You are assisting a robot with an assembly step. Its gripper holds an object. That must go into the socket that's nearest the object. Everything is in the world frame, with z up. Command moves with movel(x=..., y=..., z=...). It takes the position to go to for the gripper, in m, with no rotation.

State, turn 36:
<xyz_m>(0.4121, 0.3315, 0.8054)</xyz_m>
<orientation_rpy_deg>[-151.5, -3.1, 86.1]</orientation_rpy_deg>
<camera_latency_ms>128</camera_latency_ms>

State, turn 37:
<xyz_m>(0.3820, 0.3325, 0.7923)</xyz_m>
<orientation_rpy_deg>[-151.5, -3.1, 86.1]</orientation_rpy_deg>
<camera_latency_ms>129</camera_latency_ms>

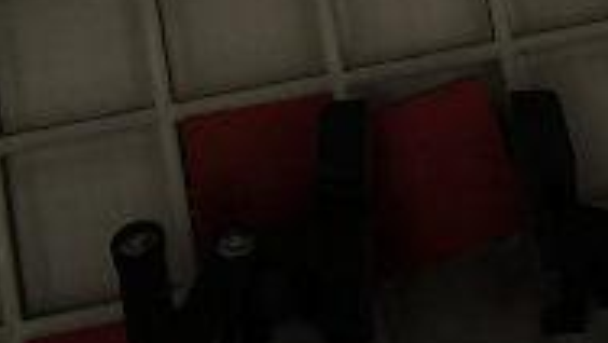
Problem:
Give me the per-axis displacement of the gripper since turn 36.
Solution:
(-0.0301, 0.0010, -0.0131)
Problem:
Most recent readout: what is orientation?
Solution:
[-151.5, -3.1, 86.1]
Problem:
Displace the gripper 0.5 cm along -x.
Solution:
movel(x=0.3770, y=0.3325, z=0.7923)
